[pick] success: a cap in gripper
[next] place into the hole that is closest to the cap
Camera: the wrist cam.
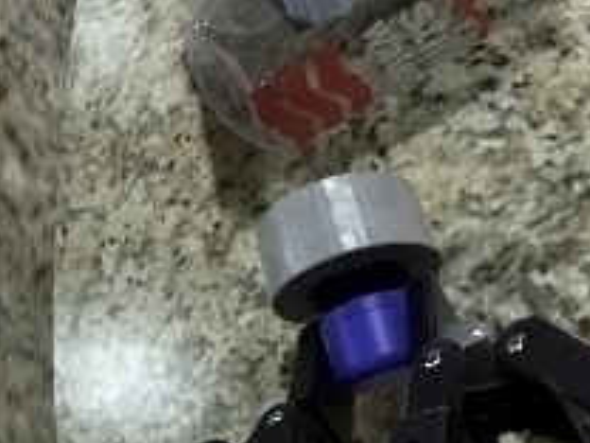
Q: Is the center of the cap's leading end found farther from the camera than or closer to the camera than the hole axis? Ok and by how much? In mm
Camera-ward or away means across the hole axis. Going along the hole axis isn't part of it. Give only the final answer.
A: Farther, 3 mm
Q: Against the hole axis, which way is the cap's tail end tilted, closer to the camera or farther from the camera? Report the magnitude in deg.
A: 0°
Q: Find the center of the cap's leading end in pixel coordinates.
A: (369, 312)
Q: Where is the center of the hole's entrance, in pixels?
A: (359, 288)
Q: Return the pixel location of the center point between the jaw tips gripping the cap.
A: (381, 327)
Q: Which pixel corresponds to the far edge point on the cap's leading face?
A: (374, 328)
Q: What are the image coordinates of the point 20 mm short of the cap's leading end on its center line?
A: (390, 377)
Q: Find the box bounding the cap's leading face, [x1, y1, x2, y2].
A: [319, 289, 417, 334]
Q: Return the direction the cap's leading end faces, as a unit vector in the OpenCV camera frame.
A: [-0.29, -0.79, 0.53]
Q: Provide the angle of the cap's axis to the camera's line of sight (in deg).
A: 70°
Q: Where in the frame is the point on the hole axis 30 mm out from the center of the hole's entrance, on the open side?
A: (390, 385)
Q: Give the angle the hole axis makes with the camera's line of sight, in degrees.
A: 68°
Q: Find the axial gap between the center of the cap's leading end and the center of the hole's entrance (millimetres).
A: 7 mm
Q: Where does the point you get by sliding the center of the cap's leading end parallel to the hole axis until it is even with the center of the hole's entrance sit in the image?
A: (362, 291)
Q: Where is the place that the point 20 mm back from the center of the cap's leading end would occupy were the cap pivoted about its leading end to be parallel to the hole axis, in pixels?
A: (390, 377)
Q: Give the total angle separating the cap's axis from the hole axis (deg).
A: 0°
